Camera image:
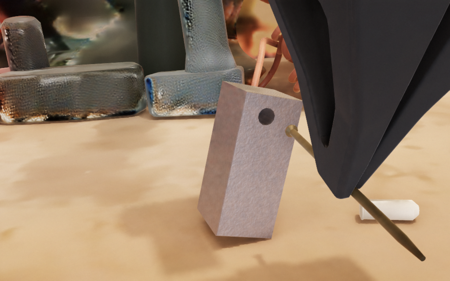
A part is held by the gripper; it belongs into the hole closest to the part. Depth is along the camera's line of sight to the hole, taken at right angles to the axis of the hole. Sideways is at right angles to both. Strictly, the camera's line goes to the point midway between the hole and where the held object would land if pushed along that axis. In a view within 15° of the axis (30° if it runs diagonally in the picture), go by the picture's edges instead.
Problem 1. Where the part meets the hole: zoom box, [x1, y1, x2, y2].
[240, 90, 340, 190]
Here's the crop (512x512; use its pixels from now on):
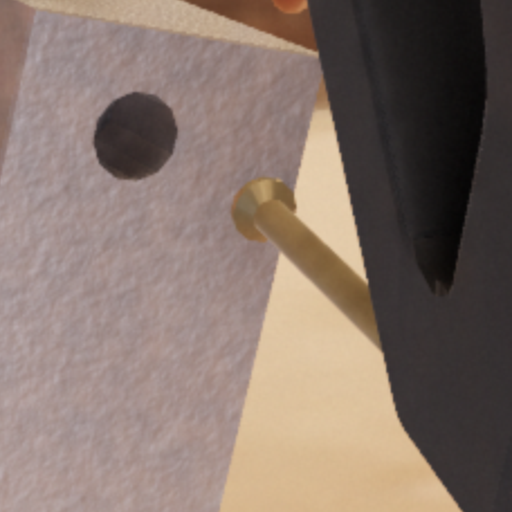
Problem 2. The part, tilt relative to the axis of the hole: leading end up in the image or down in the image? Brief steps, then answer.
Leading end at (258, 204)
10 mm back along its center line: (313, 258)
If it were straight, that would be at (324, 239)
The difference has a component of 21.1 px down in the image
At about 14.91 px/mm, that's 21.1 / 14.91 = 1.4 mm
Its back end leans asin(1.4 / 10) = 8° that way, so its leading end points up in the image
Answer: Up
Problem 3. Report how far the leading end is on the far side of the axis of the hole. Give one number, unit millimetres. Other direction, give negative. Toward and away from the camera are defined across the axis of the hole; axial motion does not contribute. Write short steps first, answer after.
Leading end at (258, 204), hole at (135, 136)
Gap along the axis ≈ 22.0 mm
Pushed straight in, it lands at (136, 139)
Its miss has a component of 1.8 px away from the camera
Scale that way ≈ 11.31 px/mm
Offset = 1.8 / 11.31 = 0.2 mm
Answer: 0.2
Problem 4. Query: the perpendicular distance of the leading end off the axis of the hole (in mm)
0.2 mm
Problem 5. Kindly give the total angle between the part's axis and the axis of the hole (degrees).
8 degrees
